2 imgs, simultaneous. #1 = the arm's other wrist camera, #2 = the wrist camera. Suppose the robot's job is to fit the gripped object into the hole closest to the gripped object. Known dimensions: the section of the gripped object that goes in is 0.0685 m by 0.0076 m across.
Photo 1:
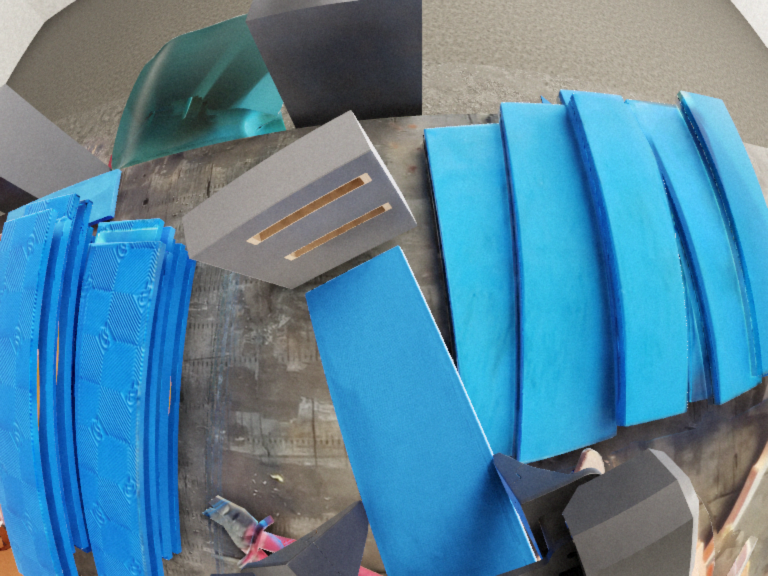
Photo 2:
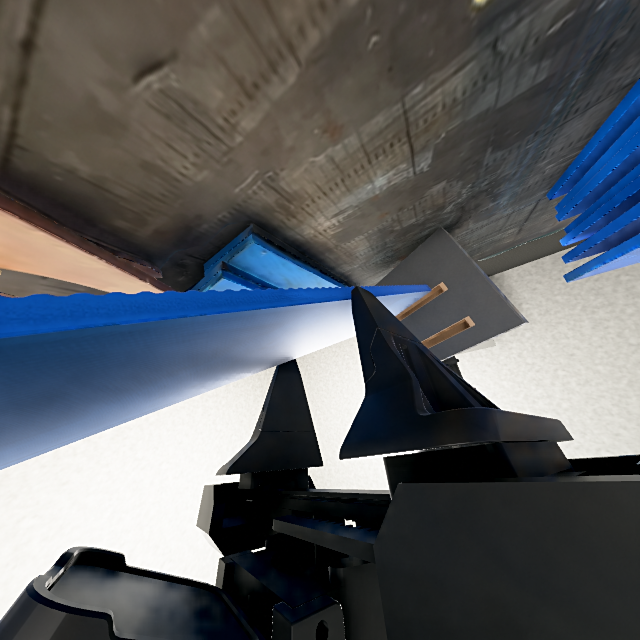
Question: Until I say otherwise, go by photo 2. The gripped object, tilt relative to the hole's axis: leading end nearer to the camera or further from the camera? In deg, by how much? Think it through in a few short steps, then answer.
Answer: Leading end at (402, 307)
50 mm back along its center line: (381, 312)
If it were straight, that would be at (375, 304)
The difference has a component of 5.8 px nearer to the camera
At about 0.93 px/mm, that's 5.8 / 0.93 = 6.2 mm
Its tail end leans asin(6.2 / 50) = 7° that way, so its leading end points further from the camera
So: 7 degrees further

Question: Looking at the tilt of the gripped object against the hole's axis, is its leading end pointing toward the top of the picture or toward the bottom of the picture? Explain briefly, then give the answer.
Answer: Leading end at (402, 307)
50 mm back along its center line: (381, 312)
If it were straight, that would be at (375, 304)
The difference has a component of 7.5 px toward the bottom of the picture
At about 1.08 px/mm, that's 7.5 / 1.08 = 6.9 mm
Its tail end leans asin(6.9 / 50) = 8° that way, so its leading end points toward the top of the picture
So: up
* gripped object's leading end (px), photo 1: (352, 270)
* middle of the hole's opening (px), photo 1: (336, 232)
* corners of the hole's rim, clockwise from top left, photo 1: (289, 254), (382, 205), (385, 210), (296, 257)
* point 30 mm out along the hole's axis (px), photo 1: (352, 272)
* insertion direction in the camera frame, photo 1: [-0.38, -0.90, 0.24]
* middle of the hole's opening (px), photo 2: (414, 306)
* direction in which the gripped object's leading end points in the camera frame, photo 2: [0.68, -0.15, 0.72]
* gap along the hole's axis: 29.2 mm
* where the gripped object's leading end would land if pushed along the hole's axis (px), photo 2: (414, 308)
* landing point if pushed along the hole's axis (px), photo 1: (336, 231)
